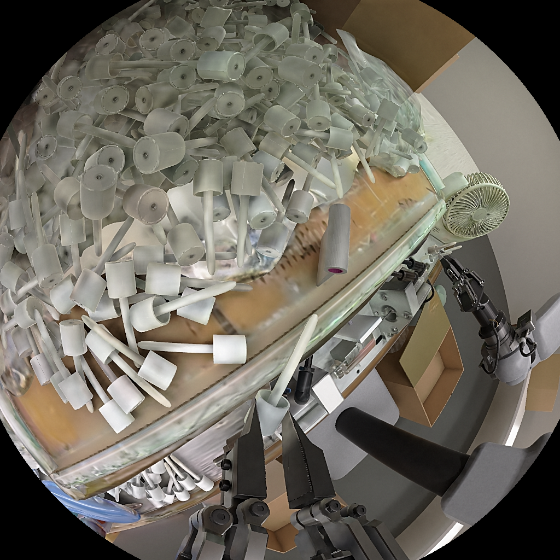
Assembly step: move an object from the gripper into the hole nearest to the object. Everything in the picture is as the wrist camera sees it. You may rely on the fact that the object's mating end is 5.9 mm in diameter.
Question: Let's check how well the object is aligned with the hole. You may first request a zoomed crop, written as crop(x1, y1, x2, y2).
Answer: crop(250, 220, 440, 410)
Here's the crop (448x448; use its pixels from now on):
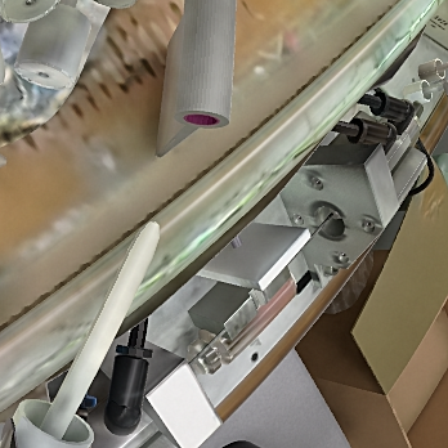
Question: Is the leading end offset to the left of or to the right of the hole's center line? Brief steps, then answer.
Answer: Leading end at (155, 221), hole at (201, 119)
Gap along the axis ≈ 27.9 mm
Pushed straight in, it lands at (170, 103)
Its miss has a component of 33.0 px to the left
Scale that way ≈ 4.07 px/mm
Offset = 33.0 / 4.07 = 8.1 mm
Answer: Left
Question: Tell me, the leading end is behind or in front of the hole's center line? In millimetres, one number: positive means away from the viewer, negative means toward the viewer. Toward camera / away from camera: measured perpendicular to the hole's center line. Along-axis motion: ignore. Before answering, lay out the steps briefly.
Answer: Leading end at (155, 221), hole at (201, 119)
Gap along the axis ≈ 27.9 mm
Pushed straight in, it lands at (170, 103)
Its miss has a component of 13.3 px toward the viewer
Scale that way ≈ 1.28 px/mm
Offset = 13.3 / 1.28 = 10.4 mm
Answer: -10.4
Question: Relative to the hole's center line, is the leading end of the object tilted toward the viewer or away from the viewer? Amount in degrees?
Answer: Toward, 5 degrees
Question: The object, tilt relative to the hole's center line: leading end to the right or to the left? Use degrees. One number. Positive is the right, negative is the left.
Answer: 17
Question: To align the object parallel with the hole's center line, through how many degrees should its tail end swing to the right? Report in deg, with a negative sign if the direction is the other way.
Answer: 17
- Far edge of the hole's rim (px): (200, 124)
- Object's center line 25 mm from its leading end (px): (108, 321)
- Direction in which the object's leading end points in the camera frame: [0.42, -0.91, 0.08]
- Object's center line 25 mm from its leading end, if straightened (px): (138, 332)
